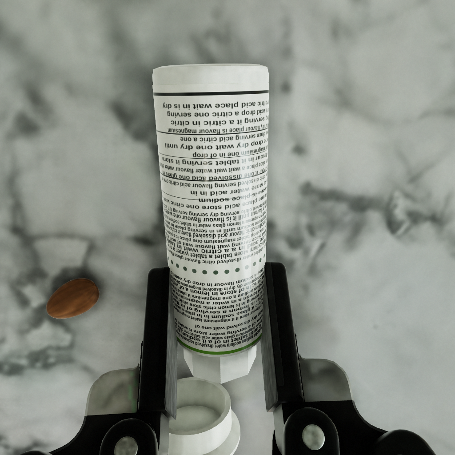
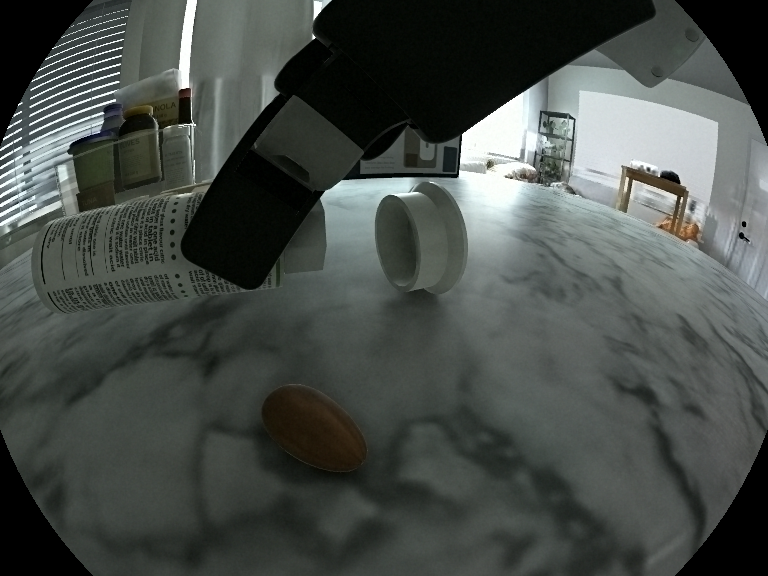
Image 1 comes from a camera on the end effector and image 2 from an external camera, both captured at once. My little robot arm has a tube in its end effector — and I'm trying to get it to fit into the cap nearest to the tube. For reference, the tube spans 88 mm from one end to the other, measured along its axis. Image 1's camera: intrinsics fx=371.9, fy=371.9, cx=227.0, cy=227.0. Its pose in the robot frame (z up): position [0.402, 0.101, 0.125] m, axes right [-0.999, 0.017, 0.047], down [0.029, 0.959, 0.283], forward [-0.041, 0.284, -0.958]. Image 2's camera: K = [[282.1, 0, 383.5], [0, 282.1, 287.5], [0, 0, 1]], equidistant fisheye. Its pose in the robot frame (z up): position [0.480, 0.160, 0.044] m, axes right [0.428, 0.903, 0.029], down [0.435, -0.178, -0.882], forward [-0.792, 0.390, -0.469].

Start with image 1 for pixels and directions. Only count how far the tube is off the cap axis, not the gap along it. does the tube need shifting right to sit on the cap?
no

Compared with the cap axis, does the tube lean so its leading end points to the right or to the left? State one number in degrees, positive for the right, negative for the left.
1

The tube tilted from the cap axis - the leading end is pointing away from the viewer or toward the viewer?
Away

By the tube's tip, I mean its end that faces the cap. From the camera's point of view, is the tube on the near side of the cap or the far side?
The near side.

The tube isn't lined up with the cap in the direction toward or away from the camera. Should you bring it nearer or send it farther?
Farther

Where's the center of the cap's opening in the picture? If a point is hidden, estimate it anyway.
(190, 403)

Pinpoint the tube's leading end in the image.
(220, 357)

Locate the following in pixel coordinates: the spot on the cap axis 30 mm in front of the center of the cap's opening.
(186, 325)

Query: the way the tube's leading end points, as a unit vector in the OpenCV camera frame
[0.02, 0.93, 0.36]

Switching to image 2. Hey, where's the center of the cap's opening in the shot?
(394, 244)

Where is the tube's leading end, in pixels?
(316, 232)

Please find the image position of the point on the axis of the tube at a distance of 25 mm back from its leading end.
(232, 239)

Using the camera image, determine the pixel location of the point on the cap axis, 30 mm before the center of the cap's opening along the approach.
(290, 262)

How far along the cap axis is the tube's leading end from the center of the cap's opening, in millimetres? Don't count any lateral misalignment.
20 mm

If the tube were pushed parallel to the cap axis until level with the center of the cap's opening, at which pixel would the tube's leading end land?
(378, 223)

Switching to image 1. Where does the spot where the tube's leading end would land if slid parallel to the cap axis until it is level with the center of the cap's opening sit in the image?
(221, 408)
